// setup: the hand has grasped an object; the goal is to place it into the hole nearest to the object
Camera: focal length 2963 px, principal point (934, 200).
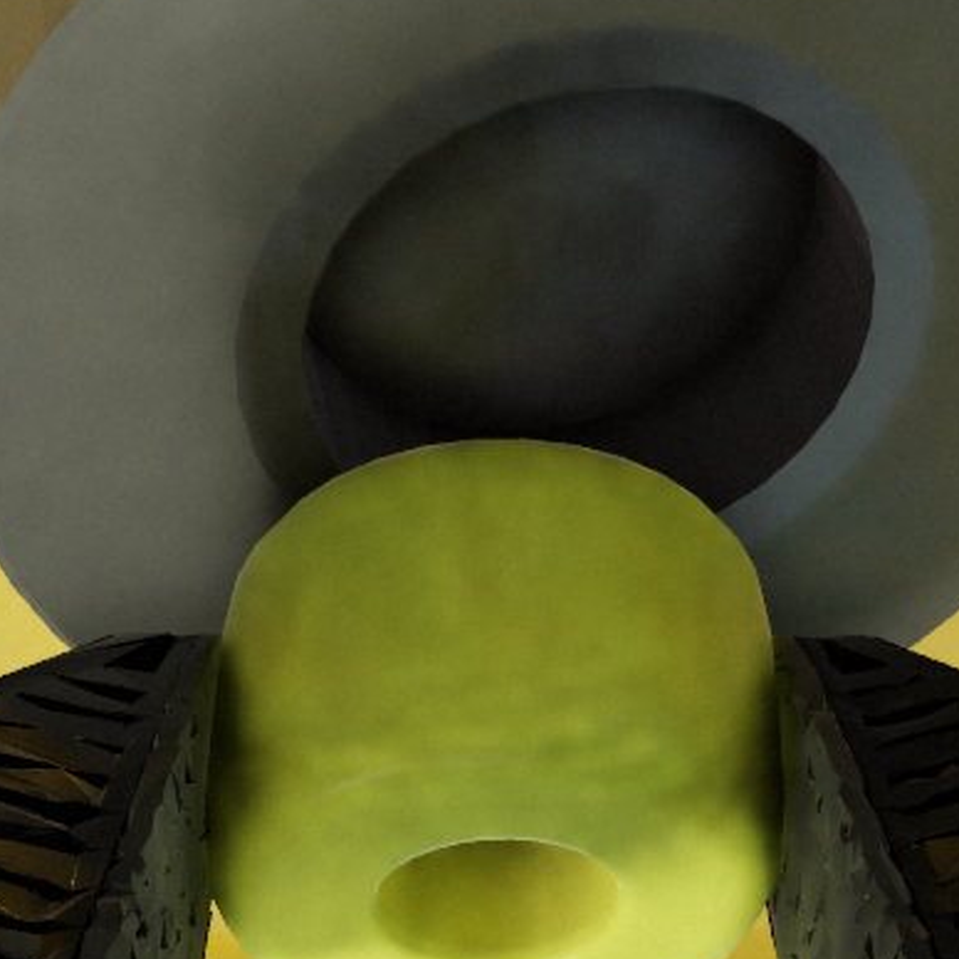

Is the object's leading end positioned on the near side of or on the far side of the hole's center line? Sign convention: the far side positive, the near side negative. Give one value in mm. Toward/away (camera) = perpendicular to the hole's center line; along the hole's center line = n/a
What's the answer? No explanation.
9.8
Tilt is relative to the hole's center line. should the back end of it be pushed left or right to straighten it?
right
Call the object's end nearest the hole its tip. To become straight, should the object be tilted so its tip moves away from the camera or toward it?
It should be tilted so its tip moves away from the camera.
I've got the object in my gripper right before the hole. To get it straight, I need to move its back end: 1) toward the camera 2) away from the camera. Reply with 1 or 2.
1
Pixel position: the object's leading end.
(499, 587)
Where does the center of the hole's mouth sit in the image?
(595, 332)
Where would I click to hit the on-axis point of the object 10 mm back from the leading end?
(498, 749)
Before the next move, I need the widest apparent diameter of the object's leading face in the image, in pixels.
514
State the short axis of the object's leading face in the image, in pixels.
309
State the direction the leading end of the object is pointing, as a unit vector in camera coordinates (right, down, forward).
[-0.10, -0.71, 0.69]
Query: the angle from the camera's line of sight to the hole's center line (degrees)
38.2
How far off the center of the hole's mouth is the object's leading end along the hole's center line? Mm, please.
5.6 mm
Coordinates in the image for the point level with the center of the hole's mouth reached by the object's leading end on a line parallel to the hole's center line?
(480, 519)
